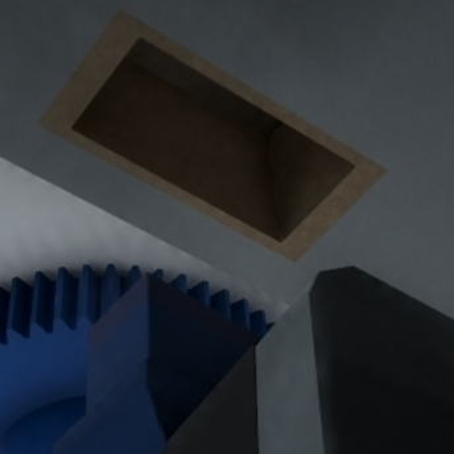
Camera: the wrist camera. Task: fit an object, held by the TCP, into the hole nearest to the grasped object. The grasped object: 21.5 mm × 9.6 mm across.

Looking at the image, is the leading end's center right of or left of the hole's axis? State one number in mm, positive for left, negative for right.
0
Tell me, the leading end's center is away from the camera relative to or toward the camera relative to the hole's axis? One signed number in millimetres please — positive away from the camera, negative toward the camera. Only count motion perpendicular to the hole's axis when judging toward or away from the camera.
0
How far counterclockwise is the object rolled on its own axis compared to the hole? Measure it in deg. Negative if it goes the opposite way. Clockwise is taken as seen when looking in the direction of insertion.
-4
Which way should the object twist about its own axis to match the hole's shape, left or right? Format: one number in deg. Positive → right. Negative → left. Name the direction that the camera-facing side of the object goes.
-4
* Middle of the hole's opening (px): (216, 147)
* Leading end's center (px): (225, 361)
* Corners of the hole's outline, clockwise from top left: (139, 36), (356, 166), (281, 243), (70, 128)
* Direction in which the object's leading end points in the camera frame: [-0.04, -0.70, 0.71]
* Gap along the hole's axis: 25 mm
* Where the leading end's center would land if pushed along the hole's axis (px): (210, 150)
